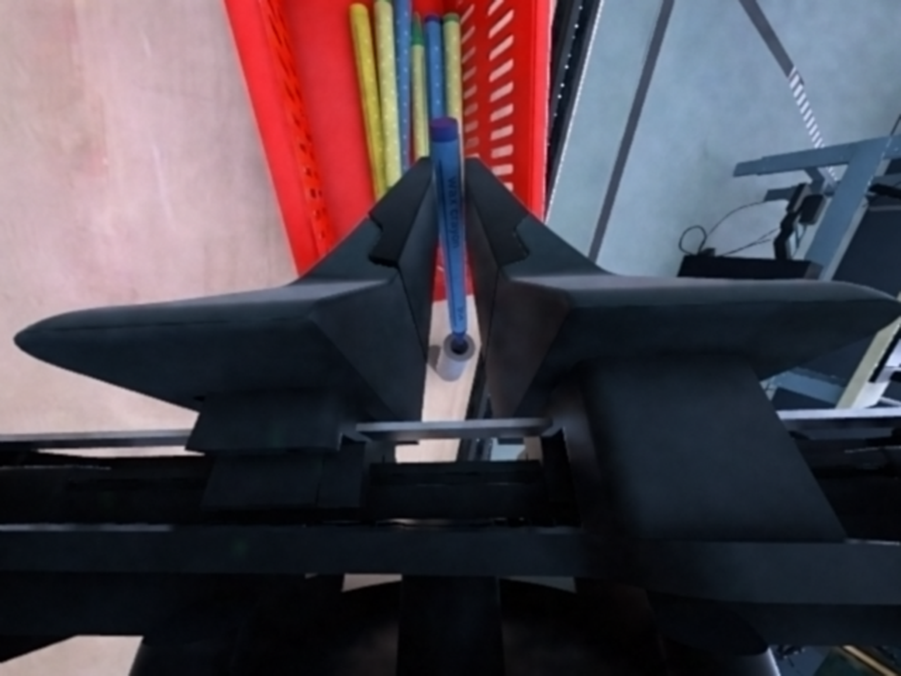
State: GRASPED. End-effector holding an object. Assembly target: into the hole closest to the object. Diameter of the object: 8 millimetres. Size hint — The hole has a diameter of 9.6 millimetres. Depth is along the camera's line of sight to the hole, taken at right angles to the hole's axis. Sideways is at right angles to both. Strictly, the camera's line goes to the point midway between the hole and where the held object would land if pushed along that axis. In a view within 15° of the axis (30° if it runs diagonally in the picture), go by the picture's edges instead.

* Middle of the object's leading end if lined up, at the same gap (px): (460, 344)
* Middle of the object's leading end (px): (460, 343)
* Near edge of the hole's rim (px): (455, 354)
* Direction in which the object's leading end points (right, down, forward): [0.07, 0.59, 0.80]
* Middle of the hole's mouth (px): (459, 346)
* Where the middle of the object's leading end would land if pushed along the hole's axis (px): (459, 345)

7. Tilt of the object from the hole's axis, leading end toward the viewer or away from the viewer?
Toward

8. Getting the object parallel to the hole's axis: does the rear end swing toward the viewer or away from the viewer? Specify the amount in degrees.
8° toward

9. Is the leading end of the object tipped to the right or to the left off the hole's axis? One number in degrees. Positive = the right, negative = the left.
+15

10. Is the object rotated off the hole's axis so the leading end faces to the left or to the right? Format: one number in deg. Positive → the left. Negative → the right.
-15
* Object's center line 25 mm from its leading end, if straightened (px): (469, 320)
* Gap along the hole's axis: 2.8 mm
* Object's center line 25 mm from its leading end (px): (457, 309)
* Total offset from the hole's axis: 0.4 mm
